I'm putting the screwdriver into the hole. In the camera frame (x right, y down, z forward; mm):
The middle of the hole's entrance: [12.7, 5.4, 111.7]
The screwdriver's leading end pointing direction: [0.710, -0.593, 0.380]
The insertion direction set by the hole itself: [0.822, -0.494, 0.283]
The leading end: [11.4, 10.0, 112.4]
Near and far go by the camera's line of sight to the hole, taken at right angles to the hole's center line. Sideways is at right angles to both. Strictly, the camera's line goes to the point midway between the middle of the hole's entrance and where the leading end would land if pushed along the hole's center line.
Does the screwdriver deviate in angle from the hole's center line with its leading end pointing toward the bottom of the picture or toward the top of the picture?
up

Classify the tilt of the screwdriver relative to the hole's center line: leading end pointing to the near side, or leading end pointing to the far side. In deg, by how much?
5 degrees to the far side

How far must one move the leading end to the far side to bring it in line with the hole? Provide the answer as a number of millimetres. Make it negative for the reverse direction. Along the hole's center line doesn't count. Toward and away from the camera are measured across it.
-2.1

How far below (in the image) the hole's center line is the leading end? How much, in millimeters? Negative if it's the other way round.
+3.0
